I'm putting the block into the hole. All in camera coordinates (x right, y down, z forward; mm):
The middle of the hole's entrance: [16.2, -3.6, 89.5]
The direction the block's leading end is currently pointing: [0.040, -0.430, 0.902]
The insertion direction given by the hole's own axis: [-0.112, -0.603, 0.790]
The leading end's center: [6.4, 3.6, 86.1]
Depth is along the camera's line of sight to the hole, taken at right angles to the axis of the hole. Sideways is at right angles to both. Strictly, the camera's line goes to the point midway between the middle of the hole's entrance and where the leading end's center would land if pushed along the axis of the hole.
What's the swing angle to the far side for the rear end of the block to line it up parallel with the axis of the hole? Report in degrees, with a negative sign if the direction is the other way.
14.1
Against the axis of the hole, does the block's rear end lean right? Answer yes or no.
no
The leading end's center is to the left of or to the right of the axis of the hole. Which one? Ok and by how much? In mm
11.1 mm left
